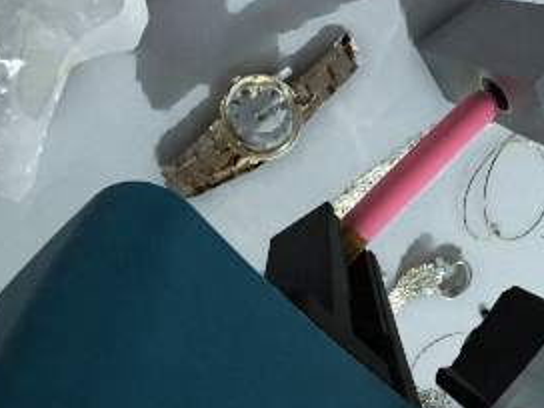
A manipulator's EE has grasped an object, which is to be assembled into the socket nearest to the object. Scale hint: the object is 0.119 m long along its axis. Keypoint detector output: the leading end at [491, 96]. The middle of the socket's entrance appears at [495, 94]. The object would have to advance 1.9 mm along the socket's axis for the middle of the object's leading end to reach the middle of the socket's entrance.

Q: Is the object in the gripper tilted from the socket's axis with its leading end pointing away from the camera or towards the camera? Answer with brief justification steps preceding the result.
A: If it were straight, the object would be seen about 69° from end-on
It's seen about 61° from end-on
Its rear end leans 69 - 61 = 8° towards the camera, so its leading end points away from the camera
So: away
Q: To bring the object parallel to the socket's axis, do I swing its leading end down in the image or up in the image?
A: down
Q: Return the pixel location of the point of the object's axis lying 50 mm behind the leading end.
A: [396, 190]
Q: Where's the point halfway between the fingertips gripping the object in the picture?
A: [324, 249]
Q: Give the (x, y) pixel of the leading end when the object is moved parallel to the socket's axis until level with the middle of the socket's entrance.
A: [494, 93]
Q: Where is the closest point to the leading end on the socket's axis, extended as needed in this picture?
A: [491, 97]
